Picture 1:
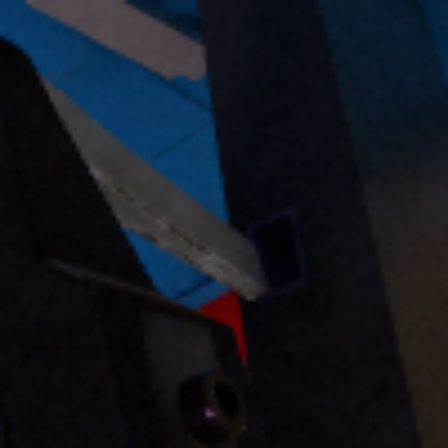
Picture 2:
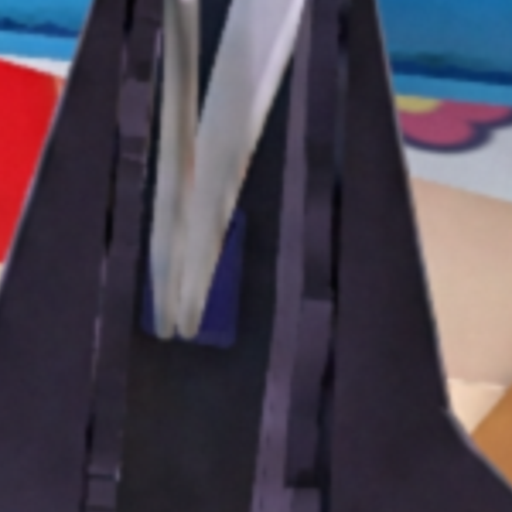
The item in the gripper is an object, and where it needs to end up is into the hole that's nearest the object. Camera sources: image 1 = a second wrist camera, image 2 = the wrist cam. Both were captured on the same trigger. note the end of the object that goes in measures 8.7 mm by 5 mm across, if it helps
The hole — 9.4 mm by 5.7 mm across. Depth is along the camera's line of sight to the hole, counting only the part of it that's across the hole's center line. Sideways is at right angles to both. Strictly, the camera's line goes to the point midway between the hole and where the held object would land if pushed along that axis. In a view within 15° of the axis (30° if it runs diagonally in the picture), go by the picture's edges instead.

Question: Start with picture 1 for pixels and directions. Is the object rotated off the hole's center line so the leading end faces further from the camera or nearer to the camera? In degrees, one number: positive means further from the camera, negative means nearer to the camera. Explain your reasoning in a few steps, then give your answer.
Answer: Leading end at (251, 272)
20 mm back along its center line: (141, 197)
If it were straight, that would be at (157, 193)
The difference has a component of 10.5 px further from the camera
At about 6.14 px/mm, that's 10.5 / 6.14 = 1.7 mm
Its back end leans asin(1.7 / 20) = 5° that way, so its leading end points nearer to the camera
Answer: -5
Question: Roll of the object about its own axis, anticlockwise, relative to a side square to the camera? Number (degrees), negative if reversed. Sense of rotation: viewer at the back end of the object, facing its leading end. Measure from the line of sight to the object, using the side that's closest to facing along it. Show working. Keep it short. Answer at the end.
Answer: Across its leading end, its midline runs from (242, 278) to (261, 265)
Square to the camera, that would run from (245, 282) to (258, 261)
So it's rolled about 30° clockwise
Answer: -30
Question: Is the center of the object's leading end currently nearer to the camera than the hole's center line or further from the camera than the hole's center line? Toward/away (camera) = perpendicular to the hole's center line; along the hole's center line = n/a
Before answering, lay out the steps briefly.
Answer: Picture 1: leading end at (251, 272), hole at (276, 254)
Picture 2: leading end at (173, 290), hole at (194, 269)
Let g be the gap along the axis, d the offset away from picture 1's camera, and s the offset downward in picture 1
s ≈ 3.6 mm
In picture 1 it looks 0.8 mm out along the axis: 0.66 g + 0.75 d - 0.01 s = 0.8
In picture 2 it looks -0.7 mm across the axis (right is positive): -0.79 d - 0.62 s = -0.7
Solving: g = 3.5 mm, d = -1.9 mm
Answer: Nearer
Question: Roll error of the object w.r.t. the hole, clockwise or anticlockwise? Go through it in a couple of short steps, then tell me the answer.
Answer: Across its leading end, its midline runs from (242, 278) to (261, 265)
Matched to the hole, that would run from (242, 277) to (261, 267)
So it's rolled about 9° anticlockwise
Answer: Anticlockwise
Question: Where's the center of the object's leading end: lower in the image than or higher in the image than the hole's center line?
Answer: Lower
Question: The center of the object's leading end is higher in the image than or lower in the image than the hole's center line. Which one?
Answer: Lower
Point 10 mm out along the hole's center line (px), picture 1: (232, 216)
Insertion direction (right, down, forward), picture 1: [0.59, 0.58, 0.56]
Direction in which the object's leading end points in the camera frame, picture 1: [0.67, 0.55, 0.50]
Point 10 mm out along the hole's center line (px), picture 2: (222, 211)
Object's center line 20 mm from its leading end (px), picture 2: (198, 151)
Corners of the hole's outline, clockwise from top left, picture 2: (162, 206), (237, 219), (226, 334), (150, 321)
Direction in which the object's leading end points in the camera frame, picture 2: [-0.04, 0.49, 0.87]
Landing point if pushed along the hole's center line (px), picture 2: (164, 309)
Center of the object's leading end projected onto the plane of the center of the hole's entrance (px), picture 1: (266, 284)
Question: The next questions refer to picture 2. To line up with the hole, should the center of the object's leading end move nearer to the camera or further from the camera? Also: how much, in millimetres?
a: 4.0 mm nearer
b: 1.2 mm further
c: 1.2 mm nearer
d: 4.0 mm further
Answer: d
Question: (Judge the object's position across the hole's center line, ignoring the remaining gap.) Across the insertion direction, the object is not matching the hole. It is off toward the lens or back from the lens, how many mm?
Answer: Toward the lens, 4.0 mm.
